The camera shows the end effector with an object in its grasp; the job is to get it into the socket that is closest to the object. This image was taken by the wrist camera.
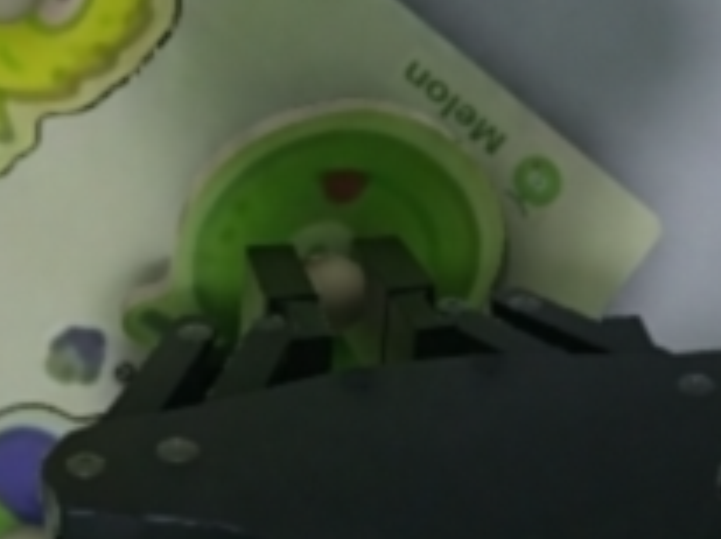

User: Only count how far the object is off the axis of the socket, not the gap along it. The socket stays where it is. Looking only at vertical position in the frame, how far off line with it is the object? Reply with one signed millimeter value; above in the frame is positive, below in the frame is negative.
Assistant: +1.8 mm

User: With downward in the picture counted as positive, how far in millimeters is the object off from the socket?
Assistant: -1.8 mm

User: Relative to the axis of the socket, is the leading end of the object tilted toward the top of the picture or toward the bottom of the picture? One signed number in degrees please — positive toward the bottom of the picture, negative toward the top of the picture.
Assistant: -31.5

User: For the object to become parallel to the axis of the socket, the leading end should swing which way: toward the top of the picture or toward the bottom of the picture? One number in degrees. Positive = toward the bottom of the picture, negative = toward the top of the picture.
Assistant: +31.5

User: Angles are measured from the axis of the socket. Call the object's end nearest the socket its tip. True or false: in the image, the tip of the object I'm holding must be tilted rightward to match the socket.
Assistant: True

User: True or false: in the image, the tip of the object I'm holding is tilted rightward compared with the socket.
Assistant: False
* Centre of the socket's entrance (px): (331, 281)
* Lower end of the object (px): (310, 277)
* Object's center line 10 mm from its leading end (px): (324, 313)
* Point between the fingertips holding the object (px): (316, 286)
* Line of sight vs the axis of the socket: 4.4°
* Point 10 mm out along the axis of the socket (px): (335, 284)
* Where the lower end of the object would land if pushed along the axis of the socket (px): (306, 272)
